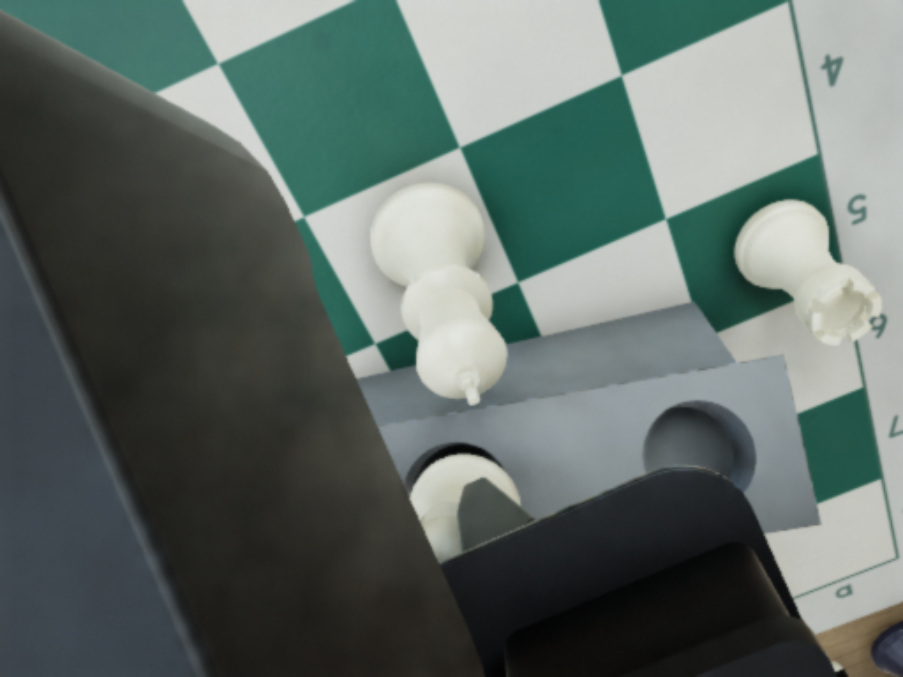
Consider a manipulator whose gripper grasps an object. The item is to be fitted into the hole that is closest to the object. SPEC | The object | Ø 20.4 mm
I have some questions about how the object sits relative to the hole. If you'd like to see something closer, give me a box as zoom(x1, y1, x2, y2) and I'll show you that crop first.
zoom(360, 410, 580, 630)
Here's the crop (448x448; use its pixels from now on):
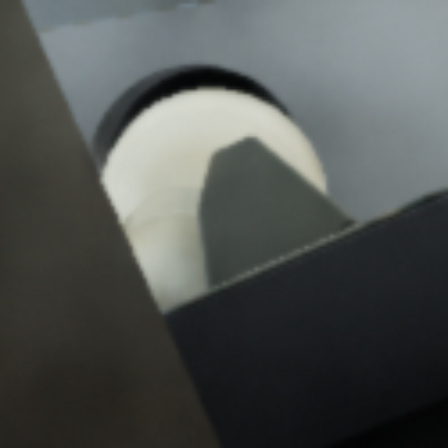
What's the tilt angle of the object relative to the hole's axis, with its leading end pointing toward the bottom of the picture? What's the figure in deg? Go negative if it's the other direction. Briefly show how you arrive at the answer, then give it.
Leading end at (215, 198)
30 mm back along its center line: (172, 301)
If it were straight, that would be at (195, 215)
The difference has a component of 87.6 px toward the bottom of the picture
At about 13.51 px/mm, that's 87.6 / 13.51 = 6.5 mm
Its rear end leans asin(6.5 / 30) = 13° that way, so its leading end points toward the top of the picture
=> -13
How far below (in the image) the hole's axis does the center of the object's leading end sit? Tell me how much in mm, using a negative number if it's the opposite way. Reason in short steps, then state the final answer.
Leading end at (215, 198), hole at (197, 178)
Gap along the axis ≈ 7.6 mm
Pushed straight in, it lands at (219, 194)
Its miss has a component of 16.7 px toward the bottom of the picture
Scale that way ≈ 10.77 px/mm
Offset = 16.7 / 10.77 = 1.6 mm
=> 1.6
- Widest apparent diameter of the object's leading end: 227 px
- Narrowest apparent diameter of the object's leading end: 218 px
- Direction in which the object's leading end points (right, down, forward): [0.12, -0.09, 0.99]
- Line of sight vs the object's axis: 16°
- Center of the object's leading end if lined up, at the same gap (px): (191, 180)
